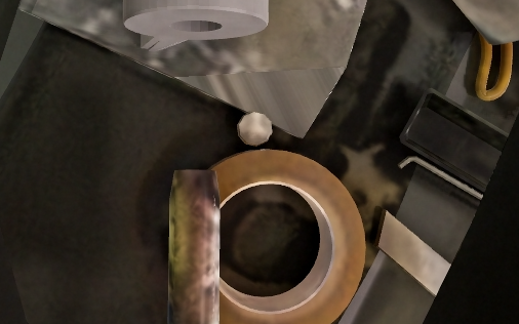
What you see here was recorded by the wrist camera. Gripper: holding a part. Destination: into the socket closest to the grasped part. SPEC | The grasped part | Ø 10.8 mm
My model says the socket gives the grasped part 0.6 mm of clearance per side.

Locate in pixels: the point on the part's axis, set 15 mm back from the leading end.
[194, 241]

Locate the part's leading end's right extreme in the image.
[217, 170]

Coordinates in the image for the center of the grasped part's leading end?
[195, 170]

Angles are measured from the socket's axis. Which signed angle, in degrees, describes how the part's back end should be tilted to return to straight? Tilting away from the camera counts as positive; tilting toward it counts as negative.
+5°

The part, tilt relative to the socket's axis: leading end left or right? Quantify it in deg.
1 degree right

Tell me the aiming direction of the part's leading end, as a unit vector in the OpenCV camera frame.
[0.01, -0.99, 0.17]

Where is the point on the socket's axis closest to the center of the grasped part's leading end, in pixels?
[195, 170]

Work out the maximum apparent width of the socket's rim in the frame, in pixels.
52

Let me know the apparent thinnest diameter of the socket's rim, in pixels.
11

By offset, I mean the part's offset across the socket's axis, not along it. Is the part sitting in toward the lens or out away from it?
in

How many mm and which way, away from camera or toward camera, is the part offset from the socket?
2.7 mm toward the camera.

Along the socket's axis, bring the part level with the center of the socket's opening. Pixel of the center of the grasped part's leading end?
[195, 23]

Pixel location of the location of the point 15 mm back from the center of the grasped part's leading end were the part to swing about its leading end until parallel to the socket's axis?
[195, 241]

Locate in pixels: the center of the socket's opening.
[195, 26]

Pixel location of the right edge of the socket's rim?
[222, 26]
